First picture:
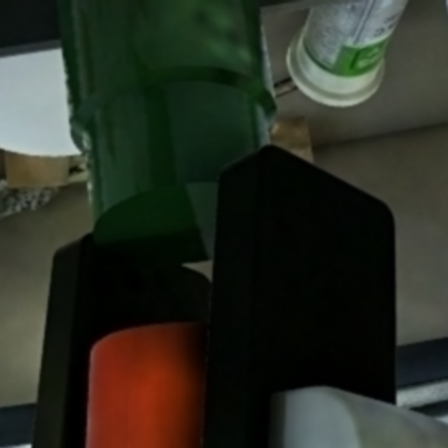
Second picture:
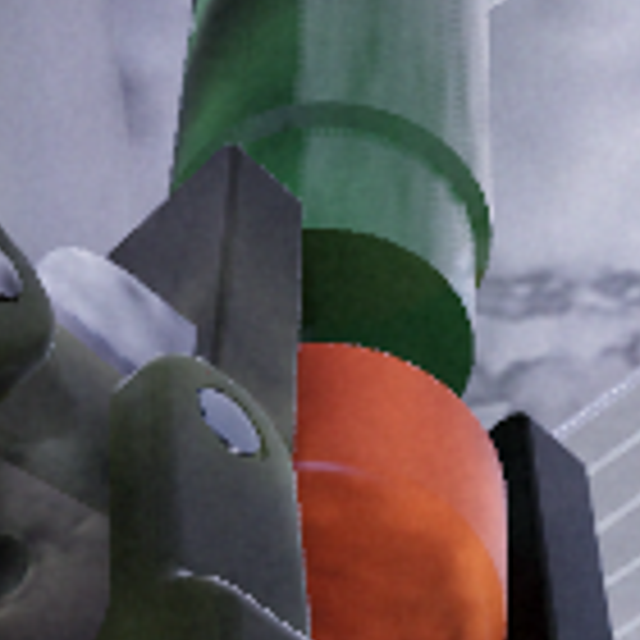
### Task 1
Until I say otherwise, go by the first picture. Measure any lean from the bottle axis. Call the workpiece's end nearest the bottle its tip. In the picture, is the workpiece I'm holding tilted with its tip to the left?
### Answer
No
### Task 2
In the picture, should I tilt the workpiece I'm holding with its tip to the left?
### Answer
Yes
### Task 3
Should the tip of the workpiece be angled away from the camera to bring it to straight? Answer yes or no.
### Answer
yes
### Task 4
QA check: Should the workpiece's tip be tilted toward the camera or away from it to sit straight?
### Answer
The tip should be tilted 2° away from the camera.
